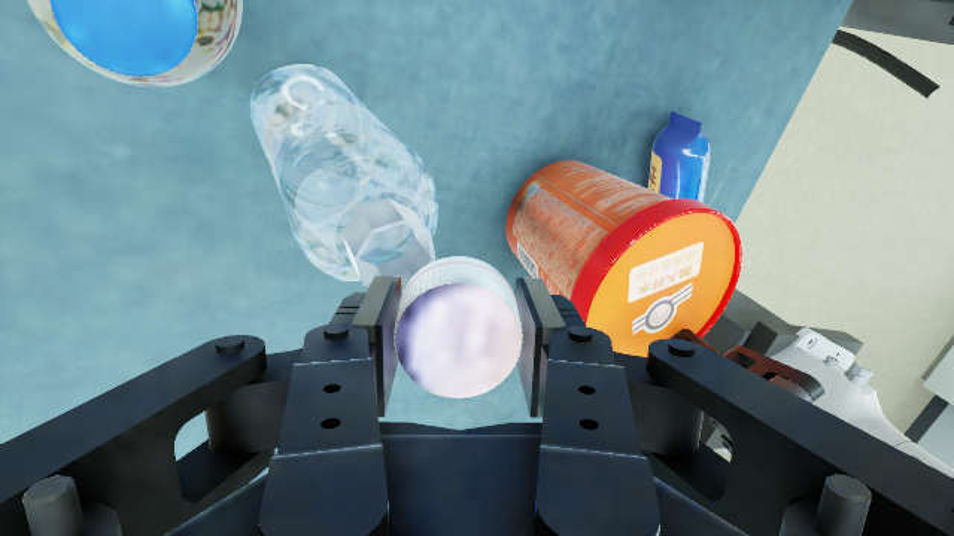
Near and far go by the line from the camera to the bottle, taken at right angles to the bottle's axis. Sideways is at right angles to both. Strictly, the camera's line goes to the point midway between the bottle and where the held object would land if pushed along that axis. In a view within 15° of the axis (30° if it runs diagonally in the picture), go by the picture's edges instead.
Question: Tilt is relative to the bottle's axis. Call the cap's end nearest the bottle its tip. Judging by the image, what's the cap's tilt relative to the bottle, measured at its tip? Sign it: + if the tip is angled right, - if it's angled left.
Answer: 13°
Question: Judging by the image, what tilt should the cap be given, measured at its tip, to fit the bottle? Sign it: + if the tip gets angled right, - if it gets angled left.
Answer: -13°
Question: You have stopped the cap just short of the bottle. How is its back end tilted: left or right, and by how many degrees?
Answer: Left, 13°
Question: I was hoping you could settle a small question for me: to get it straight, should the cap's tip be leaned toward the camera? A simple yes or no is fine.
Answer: Yes
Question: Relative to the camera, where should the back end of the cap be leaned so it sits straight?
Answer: Away from the camera
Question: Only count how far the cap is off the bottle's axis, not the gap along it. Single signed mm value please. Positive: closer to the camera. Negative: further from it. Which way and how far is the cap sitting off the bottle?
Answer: -3.8
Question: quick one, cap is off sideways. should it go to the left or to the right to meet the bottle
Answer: to the left
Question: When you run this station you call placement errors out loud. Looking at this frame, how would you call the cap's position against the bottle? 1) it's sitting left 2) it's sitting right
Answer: 2
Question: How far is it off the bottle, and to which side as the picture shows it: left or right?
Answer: 6.0 mm to the right
